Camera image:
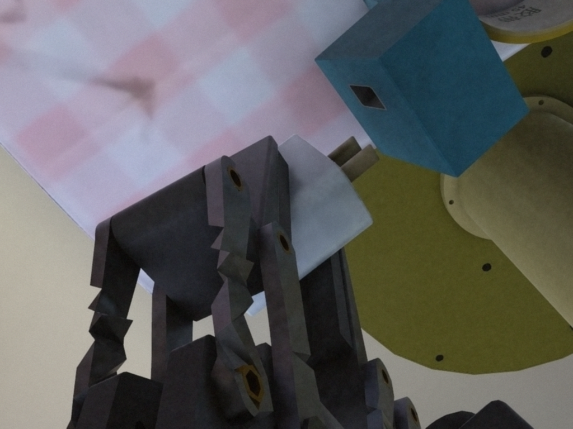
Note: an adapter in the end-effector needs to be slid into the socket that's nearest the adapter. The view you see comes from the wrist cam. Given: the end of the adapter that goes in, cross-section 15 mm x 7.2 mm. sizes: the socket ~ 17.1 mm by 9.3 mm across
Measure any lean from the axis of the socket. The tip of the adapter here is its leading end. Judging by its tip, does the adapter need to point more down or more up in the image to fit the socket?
up
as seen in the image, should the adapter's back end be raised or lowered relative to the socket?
it should be lowered.
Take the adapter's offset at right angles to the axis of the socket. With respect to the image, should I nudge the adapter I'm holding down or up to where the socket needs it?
up
